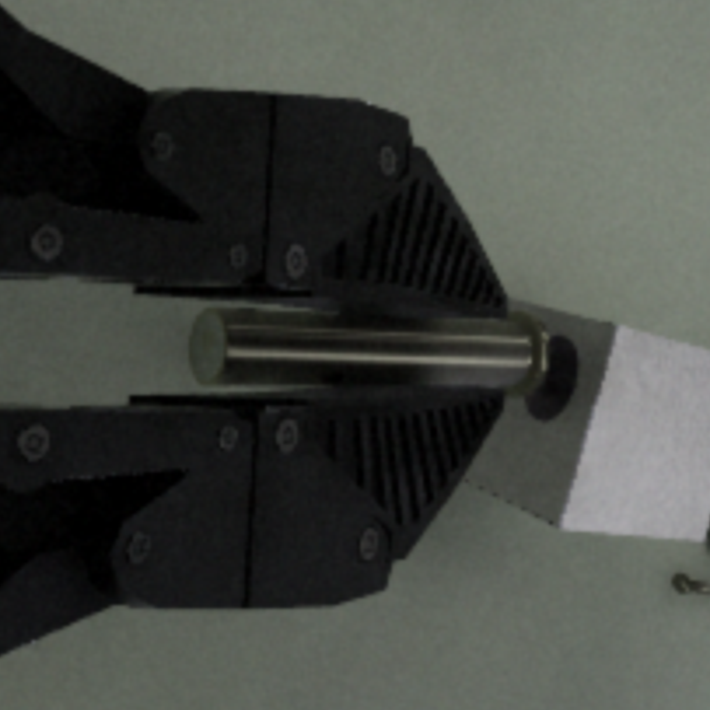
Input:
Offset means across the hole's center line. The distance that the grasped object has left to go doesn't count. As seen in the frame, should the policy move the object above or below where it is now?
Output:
Below
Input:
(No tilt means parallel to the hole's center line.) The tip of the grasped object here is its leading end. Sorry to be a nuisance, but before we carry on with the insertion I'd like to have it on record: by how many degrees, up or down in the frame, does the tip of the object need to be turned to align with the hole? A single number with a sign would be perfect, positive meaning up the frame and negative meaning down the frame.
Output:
-10°
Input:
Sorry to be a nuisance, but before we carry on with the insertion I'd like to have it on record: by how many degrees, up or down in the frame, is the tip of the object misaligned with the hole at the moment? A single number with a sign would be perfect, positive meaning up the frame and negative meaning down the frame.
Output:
+10°
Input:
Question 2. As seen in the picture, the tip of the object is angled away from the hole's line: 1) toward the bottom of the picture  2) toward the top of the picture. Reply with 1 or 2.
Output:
2
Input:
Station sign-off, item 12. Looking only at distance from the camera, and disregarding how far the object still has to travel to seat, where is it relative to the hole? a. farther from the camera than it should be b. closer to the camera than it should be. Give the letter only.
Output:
b
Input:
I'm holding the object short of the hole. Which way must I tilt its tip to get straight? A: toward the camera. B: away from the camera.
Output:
A
